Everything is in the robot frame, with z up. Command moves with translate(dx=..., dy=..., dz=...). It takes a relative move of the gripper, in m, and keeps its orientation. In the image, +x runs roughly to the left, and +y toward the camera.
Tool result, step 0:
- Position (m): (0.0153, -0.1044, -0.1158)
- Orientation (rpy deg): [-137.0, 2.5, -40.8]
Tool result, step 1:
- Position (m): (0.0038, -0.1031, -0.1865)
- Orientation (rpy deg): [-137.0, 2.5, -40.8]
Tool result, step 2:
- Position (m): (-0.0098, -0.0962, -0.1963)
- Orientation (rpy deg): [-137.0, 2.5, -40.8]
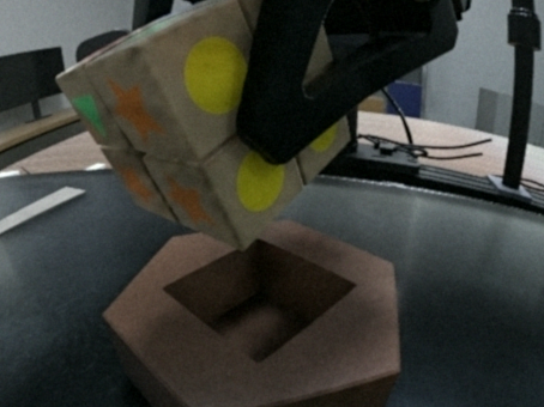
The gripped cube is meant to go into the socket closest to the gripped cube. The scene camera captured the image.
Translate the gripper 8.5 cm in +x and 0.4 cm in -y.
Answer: translate(dx=0.0850, dy=-0.0040, dz=0.0000)

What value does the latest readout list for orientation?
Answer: [-137.0, 2.5, -40.8]

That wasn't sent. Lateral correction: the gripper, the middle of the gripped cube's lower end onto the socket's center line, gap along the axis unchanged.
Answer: translate(dx=-0.0048, dy=-0.0022, dz=0.0000)

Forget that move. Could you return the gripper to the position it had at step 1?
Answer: translate(dx=0.0136, dy=-0.0069, dz=0.0098)
